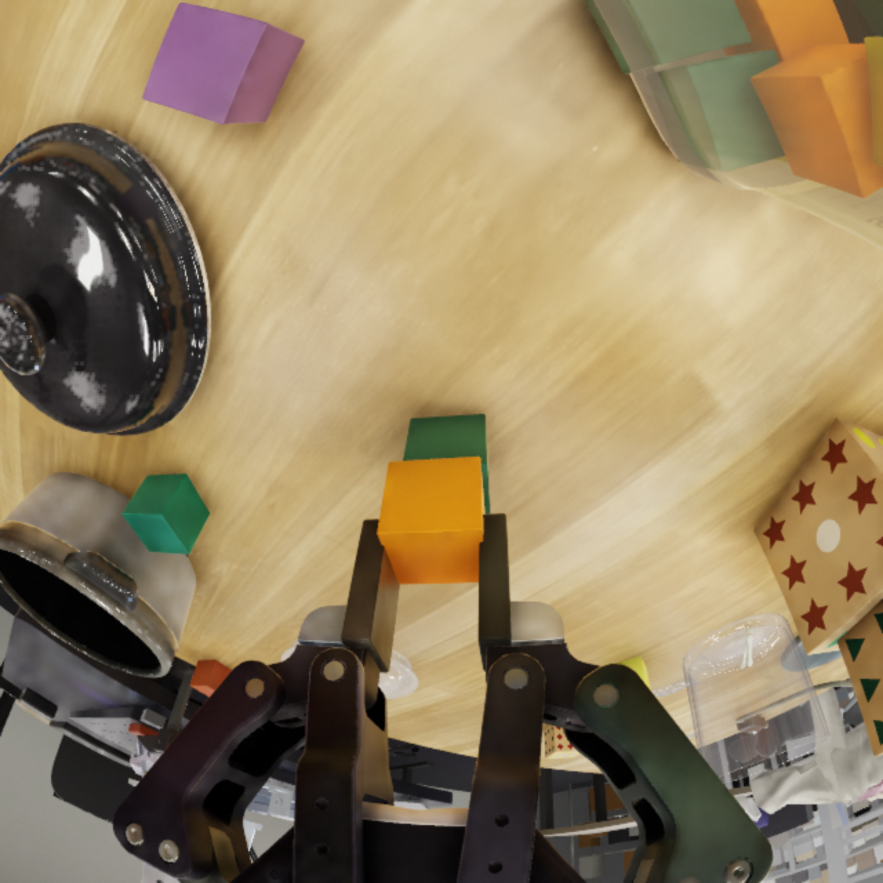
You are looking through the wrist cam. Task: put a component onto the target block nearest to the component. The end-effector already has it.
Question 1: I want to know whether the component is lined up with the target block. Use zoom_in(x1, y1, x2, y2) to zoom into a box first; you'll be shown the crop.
zoom_in(320, 370, 540, 590)
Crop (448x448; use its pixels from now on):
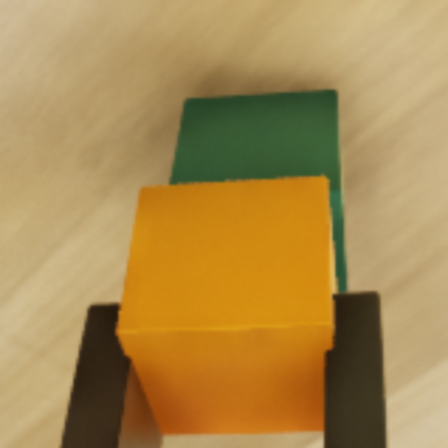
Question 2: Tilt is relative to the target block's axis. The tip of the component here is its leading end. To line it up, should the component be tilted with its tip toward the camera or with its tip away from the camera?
Tilt it 5° with its tip away from the camera.
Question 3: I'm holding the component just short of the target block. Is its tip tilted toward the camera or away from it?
Toward the camera.
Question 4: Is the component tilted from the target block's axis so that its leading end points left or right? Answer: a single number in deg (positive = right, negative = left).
-1
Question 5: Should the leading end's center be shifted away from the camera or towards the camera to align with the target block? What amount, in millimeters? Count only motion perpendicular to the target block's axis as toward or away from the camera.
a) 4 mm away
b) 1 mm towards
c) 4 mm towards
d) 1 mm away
a
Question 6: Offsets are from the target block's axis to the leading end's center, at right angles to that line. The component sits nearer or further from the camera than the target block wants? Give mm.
Nearer, 4 mm.
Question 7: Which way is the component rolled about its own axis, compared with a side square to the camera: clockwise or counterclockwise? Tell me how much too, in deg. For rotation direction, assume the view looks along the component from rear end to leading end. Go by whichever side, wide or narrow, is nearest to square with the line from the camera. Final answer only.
Counterclockwise, 9°
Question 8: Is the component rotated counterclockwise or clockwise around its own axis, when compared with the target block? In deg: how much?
0°
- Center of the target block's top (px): (261, 256)
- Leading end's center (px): (243, 241)
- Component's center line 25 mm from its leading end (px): (235, 384)
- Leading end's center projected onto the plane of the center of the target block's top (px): (243, 234)
